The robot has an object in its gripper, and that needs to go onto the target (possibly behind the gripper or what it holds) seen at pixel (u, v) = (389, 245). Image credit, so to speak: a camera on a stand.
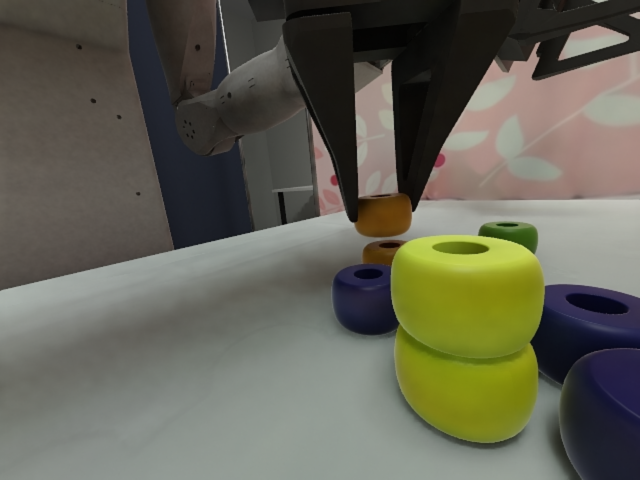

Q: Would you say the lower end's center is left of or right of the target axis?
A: left

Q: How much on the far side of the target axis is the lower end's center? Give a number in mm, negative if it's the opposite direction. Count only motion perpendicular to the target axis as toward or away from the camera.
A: 2.8

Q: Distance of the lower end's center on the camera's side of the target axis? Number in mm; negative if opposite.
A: -2.8

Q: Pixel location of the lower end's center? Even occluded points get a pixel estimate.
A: (382, 232)

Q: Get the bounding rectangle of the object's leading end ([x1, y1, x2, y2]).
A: [357, 226, 409, 238]

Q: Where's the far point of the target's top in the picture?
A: (389, 239)

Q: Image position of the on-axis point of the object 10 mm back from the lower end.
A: (381, 212)

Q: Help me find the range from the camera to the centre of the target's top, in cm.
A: 13.5 cm

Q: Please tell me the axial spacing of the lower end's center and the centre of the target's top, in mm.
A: 6.2

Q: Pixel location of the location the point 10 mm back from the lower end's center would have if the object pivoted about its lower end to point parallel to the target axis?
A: (381, 212)

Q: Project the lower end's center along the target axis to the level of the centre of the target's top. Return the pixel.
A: (383, 243)
